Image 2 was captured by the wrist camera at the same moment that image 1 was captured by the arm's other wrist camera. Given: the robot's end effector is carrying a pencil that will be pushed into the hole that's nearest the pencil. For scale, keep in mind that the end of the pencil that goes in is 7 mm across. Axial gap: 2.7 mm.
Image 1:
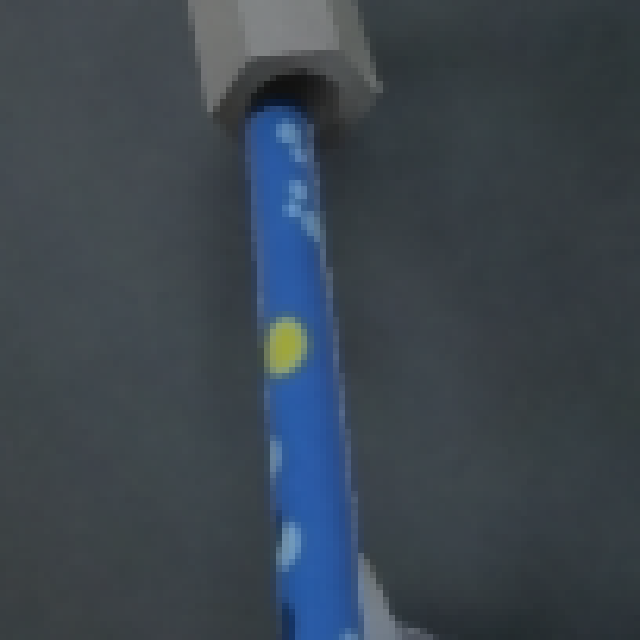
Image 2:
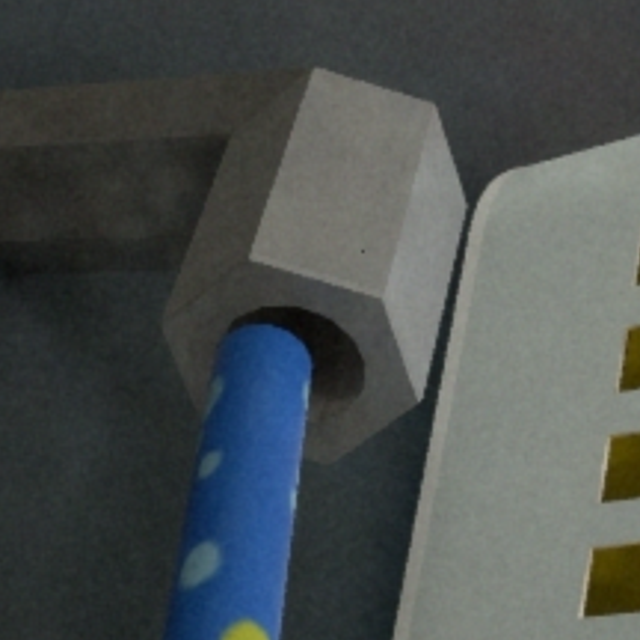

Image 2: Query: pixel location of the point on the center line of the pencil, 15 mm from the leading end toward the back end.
[243, 489]

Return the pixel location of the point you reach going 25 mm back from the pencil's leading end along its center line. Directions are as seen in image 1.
[294, 288]

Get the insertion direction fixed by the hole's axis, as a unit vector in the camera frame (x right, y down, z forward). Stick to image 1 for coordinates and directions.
[-0.07, -0.83, 0.55]

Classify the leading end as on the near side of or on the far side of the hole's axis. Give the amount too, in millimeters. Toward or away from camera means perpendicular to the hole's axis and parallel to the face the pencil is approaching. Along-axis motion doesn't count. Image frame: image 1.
0.5 mm to the far side

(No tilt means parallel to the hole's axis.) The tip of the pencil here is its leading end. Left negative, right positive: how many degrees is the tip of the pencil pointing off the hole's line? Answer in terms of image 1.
4°

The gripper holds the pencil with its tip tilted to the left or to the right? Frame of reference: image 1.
The tip is tilted to the right.

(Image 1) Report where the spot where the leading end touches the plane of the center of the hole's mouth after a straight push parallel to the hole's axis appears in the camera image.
[274, 112]

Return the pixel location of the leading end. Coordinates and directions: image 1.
[278, 129]

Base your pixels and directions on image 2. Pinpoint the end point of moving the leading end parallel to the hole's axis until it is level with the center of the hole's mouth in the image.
[270, 341]

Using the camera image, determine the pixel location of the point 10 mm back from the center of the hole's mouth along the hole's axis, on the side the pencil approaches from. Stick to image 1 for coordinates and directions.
[310, 171]

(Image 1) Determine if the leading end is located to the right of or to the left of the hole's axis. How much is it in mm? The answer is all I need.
2.4 mm left

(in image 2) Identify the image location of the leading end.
[262, 365]

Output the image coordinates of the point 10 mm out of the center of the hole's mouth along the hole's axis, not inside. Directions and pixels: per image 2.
[263, 457]

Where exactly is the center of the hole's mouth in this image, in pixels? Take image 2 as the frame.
[290, 365]

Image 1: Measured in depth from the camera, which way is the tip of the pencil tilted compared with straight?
Away from the camera

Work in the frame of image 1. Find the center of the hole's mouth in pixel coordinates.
[295, 105]

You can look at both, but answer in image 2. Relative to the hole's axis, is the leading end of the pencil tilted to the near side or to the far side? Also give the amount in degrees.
8° to the far side

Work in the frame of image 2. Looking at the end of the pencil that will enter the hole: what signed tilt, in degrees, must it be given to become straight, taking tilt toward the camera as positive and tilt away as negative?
8°
